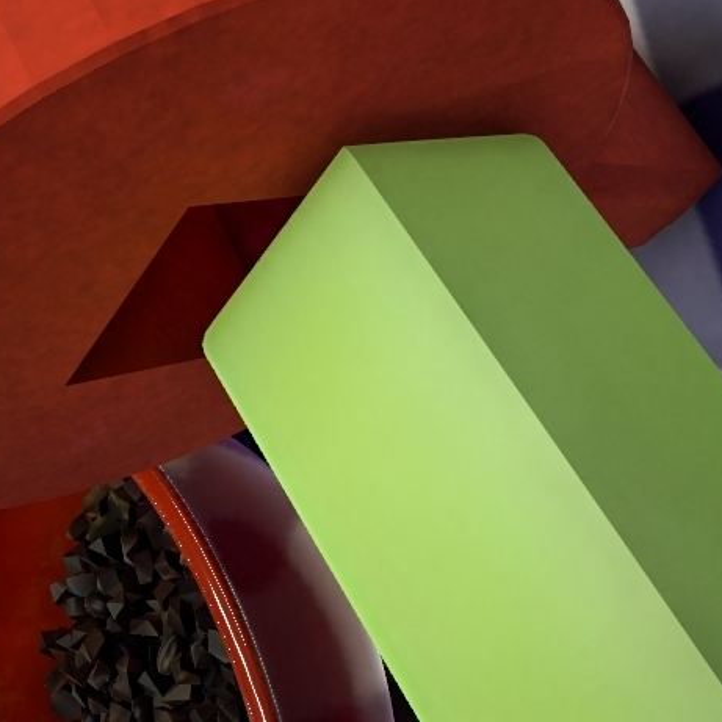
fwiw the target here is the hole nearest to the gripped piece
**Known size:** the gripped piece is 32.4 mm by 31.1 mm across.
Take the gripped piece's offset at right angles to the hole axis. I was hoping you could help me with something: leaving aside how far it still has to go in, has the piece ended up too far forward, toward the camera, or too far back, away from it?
forward
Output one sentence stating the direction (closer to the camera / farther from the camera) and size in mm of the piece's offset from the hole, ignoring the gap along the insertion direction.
The piece is 1 mm closer to the camera.
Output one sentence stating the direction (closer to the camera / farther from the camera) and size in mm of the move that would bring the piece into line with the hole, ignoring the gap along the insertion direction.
Move it 1 mm farther from the camera.
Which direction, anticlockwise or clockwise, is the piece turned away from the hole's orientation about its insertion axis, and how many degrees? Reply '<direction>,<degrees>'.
clockwise,3
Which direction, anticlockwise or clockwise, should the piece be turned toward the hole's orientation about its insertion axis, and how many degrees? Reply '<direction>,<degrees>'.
anticlockwise,3
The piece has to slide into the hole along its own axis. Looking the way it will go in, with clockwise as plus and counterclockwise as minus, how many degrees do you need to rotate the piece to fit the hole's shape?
-3°
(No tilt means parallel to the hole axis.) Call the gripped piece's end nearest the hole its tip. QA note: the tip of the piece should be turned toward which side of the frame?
Right
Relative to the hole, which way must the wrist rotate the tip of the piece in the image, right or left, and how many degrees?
Right, 4 degrees
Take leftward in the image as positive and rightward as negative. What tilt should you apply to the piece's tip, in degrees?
-4°
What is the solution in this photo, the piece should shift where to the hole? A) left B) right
A
